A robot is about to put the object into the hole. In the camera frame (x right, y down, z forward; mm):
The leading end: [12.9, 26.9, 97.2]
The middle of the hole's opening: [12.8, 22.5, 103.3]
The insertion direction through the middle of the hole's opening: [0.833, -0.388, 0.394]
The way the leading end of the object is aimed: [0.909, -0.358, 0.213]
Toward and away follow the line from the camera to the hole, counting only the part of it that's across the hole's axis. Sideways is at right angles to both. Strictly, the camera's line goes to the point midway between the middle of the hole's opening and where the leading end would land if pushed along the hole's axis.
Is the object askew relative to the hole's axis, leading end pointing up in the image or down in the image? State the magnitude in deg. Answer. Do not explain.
Down, 6 deg

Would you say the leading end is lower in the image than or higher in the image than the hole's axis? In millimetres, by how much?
Lower, 5.3 mm

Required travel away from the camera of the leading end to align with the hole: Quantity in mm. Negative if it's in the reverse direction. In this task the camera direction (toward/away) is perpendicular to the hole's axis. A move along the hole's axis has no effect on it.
3.5

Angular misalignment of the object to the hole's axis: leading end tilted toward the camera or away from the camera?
Toward
